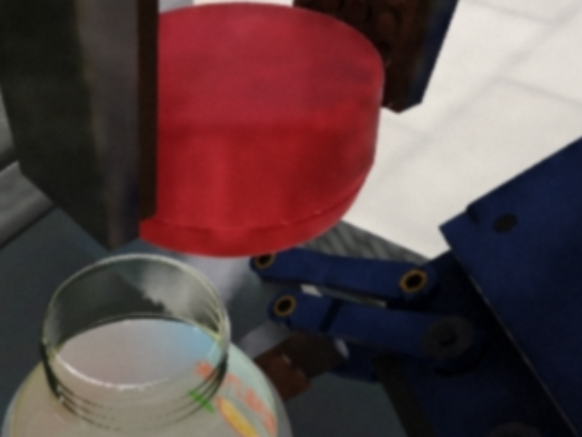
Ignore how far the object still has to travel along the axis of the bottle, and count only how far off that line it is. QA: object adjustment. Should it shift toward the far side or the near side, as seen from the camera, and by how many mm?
Near side, 9 mm

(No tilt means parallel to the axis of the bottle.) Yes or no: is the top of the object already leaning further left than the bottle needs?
no

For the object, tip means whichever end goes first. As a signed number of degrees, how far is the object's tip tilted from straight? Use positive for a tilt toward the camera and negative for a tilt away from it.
+4°

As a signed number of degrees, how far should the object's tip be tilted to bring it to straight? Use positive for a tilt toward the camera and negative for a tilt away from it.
-4°

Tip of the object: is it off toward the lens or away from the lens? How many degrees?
Toward the lens, 4°

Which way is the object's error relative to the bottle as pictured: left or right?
Right

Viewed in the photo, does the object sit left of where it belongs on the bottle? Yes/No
No

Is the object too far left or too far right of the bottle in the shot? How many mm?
Right, 14 mm
